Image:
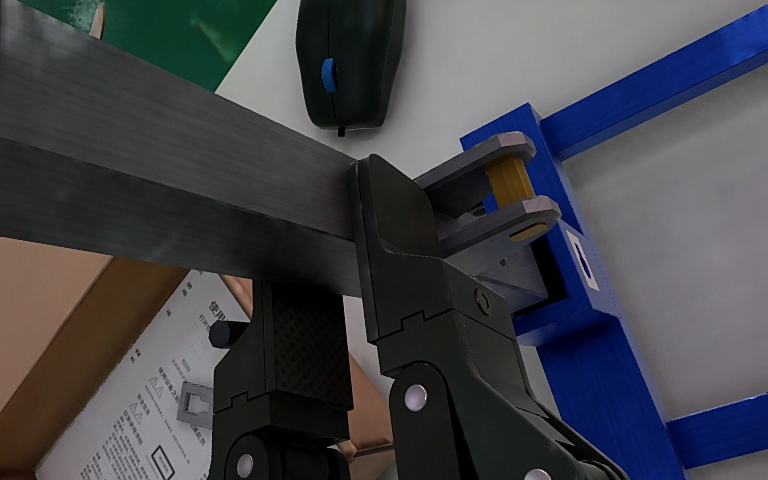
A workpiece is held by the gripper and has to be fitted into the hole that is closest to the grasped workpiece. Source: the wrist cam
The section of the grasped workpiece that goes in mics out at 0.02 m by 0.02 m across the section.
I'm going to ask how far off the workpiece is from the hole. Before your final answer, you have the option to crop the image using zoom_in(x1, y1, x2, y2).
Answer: zoom_in(400, 160, 580, 340)
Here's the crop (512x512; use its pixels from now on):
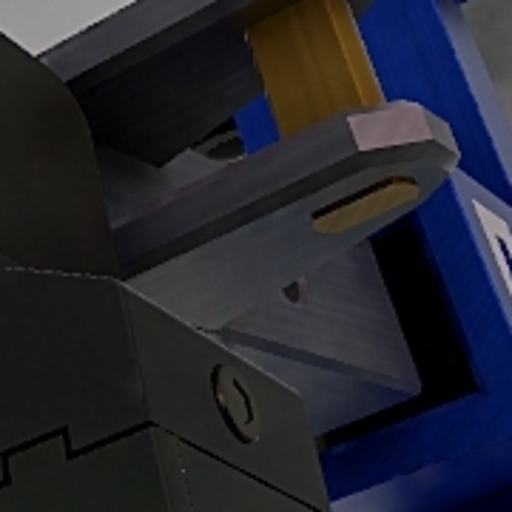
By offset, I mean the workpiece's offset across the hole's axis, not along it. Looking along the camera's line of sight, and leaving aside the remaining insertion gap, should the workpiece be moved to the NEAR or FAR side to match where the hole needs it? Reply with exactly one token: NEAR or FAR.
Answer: NEAR
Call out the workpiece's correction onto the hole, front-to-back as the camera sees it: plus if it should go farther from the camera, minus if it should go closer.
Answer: -3.0 mm
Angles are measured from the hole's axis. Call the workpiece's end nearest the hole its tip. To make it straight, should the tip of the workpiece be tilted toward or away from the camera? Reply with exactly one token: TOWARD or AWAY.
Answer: AWAY
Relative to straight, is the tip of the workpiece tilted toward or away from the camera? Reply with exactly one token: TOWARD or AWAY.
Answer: TOWARD
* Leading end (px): (314, 342)
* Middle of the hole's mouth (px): (358, 338)
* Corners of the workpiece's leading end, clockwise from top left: (210, 295), (365, 225), (427, 393), (264, 458)
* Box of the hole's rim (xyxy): [244, 215, 482, 460]
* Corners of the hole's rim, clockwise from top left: (244, 288), (413, 215), (482, 392), (305, 460)
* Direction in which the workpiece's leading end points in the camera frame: [0.55, 0.17, 0.82]
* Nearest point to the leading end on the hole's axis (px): (346, 333)
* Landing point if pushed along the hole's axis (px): (328, 347)
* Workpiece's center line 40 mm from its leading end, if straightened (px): (172, 292)
